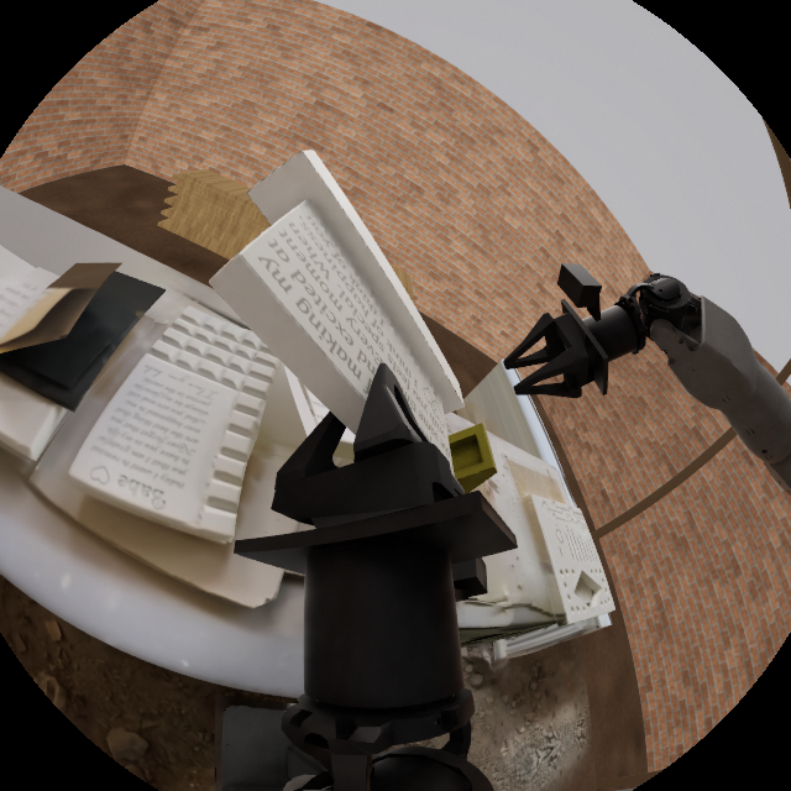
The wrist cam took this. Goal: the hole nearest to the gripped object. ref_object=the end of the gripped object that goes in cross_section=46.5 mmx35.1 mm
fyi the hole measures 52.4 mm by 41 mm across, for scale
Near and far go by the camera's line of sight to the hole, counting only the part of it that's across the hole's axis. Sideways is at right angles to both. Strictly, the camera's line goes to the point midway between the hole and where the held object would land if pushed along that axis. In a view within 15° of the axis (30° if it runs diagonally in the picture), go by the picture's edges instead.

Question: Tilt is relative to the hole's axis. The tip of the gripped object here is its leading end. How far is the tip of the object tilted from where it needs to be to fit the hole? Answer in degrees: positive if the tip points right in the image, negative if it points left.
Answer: -2°
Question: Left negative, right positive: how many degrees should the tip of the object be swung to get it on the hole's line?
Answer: 2°
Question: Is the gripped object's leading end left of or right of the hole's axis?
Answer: right
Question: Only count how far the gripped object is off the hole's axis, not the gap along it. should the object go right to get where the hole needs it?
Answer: no
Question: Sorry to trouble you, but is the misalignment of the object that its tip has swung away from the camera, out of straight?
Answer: No
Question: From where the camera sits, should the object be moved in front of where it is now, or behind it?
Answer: in front
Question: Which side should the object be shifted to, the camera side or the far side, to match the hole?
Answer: The camera side, 9.7 mm.
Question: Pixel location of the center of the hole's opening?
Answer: (459, 454)
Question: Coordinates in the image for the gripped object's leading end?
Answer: (441, 403)
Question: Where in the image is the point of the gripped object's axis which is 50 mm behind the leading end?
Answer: (420, 370)
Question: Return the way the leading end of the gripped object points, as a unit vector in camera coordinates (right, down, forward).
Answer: [0.48, 0.62, 0.62]
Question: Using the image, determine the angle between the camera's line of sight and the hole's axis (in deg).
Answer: 33°
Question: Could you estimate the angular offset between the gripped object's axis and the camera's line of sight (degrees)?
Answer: 46°
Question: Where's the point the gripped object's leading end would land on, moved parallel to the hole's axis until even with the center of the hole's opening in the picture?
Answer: (467, 440)
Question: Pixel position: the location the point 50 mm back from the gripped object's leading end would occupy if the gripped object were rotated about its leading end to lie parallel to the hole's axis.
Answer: (420, 373)
